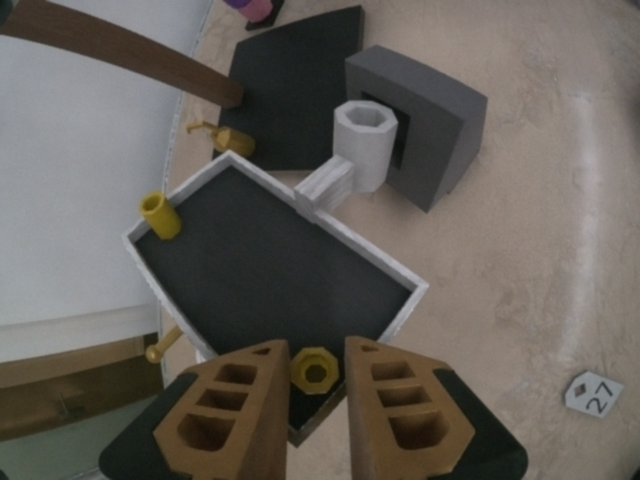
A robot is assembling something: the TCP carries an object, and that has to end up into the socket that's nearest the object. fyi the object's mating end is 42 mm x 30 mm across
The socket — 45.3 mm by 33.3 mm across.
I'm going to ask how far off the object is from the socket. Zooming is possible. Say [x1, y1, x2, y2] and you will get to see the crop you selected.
[130, 0, 470, 340]
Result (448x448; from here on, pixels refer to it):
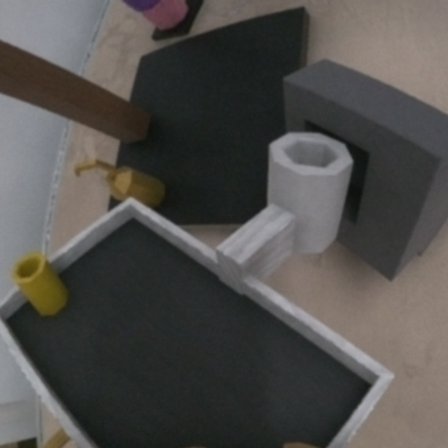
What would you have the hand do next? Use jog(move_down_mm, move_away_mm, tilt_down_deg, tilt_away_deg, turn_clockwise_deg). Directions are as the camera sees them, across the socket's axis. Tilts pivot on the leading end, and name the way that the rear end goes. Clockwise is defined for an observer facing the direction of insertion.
jog(0.4, 0.5, 0, 11, 1)
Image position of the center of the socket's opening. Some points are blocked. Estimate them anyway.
[332, 174]
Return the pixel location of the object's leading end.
[325, 178]
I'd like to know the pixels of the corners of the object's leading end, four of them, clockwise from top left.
[315, 131], [348, 145], [332, 221], [306, 206]
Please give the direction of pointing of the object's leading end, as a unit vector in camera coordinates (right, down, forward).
[0.65, -0.64, 0.40]
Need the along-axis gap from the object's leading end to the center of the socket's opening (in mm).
5.2 mm
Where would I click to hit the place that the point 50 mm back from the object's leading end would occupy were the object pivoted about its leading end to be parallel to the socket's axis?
[241, 244]
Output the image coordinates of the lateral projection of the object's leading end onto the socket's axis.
[325, 179]
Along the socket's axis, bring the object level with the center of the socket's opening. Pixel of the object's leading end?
[332, 173]
